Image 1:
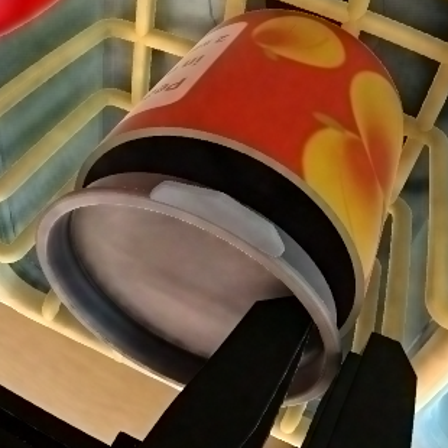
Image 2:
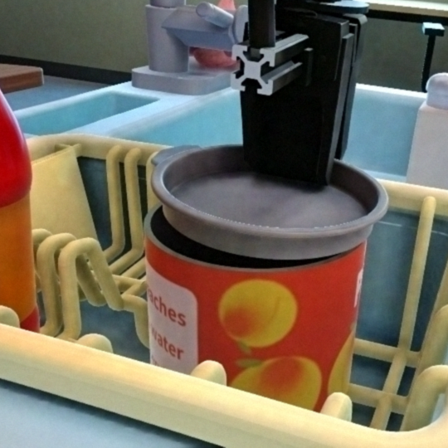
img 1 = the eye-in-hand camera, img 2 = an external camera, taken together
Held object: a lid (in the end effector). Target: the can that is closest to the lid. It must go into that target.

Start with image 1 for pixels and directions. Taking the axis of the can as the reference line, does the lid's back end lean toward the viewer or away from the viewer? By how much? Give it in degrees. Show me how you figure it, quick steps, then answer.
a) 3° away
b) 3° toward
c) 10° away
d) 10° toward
Leading end at x=195, y=284
10 mm back along its center line: x=174, y=323
If it were straight, that would be at x=173, y=322
The difference has a component of 1.6 px away from the viewer
At about 2.61 px/mm, that's 1.6 / 2.61 = 0.6 mm
Its back end leans asin(0.6 / 10) = 3° that way, so its leading end points toward the viewer
Answer: a
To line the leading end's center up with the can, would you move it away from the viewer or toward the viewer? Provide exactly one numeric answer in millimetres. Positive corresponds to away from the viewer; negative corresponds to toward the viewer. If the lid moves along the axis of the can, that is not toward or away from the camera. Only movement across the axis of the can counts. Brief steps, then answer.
Image 1: leading end at x=195, y=284, can at x=209, y=260
Image 2: leading end at x=270, y=209, can at x=259, y=219
Let g be the gap along the axis, d the offset away from image 1's camera, and s the offset to the right in image 1
s ≈ 0.0 mm
In image 1 it looks 5.7 mm out along the axis: 0.8 g + 0.61 d = 5.7
In image 2 it looks 3.1 mm out along the axis: 0.92 g - 0.22 d + 0.34 s = 3.1
Solving: g = 4.3 mm, d = 3.7 mm
Answer: -3.7
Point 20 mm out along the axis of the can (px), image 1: x=165, y=336
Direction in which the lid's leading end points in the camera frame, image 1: [0.43, -0.72, 0.55]
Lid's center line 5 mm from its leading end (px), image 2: x=272, y=193
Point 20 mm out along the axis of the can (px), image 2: x=261, y=154
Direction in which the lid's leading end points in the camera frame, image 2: [-0.15, 0.93, 0.34]
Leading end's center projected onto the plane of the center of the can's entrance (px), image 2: x=270, y=223
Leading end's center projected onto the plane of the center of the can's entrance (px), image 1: x=203, y=270
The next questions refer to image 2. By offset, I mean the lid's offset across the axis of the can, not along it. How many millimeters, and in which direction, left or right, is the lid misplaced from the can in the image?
3.2 mm, right
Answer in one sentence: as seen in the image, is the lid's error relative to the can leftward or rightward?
Its error is rightward.
